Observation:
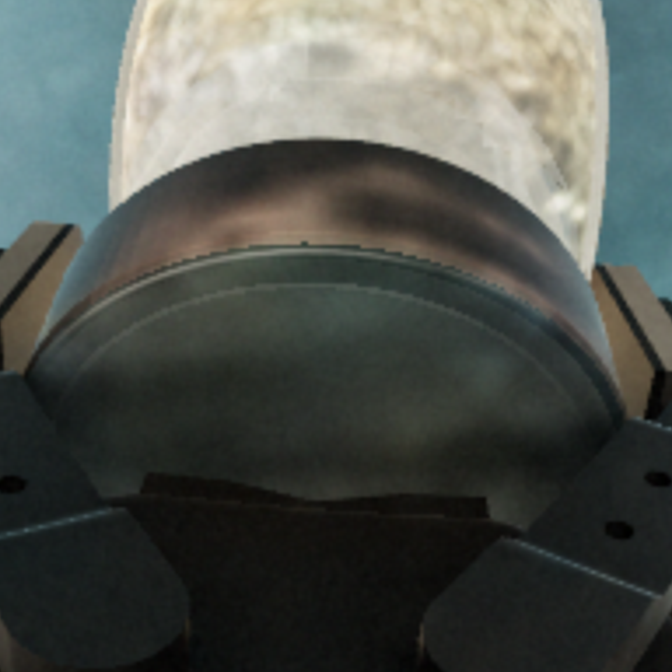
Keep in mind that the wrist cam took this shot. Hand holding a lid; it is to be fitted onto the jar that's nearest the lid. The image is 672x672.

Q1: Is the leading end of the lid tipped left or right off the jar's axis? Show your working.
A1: Leading end at [325, 386]
10 mm back along its center line: [321, 444]
If it were straight, that would be at [316, 440]
The difference has a component of 6.2 px right
At about 9.17 px/mm, that's 6.2 / 9.17 = 0.7 mm
Its rear end leans asin(0.7 / 10) = 4° that way, so its leading end points left
Answer: Left
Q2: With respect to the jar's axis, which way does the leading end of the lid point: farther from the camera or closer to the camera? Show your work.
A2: Leading end at [325, 386]
10 mm back along its center line: [321, 444]
If it were straight, that would be at [316, 440]
The difference has a component of 3.2 px farther from the camera
At about 6.86 px/mm, that's 3.2 / 6.86 = 0.5 mm
Its rear end leans asin(0.5 / 10) = 3° that way, so its leading end points closer to the camera
Answer: Closer
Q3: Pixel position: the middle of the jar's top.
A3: [329, 348]
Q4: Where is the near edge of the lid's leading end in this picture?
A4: [369, 137]
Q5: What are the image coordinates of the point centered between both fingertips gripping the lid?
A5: [330, 298]
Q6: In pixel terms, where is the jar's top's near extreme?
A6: [368, 117]
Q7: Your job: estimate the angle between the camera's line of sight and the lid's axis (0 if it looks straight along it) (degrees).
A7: 40°
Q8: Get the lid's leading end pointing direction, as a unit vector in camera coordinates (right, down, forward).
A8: [0.03, -0.44, 0.90]
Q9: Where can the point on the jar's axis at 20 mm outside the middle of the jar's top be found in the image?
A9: [310, 455]
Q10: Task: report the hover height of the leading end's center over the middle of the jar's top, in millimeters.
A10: 5.7 mm
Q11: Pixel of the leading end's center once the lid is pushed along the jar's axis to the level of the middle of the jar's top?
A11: [330, 358]
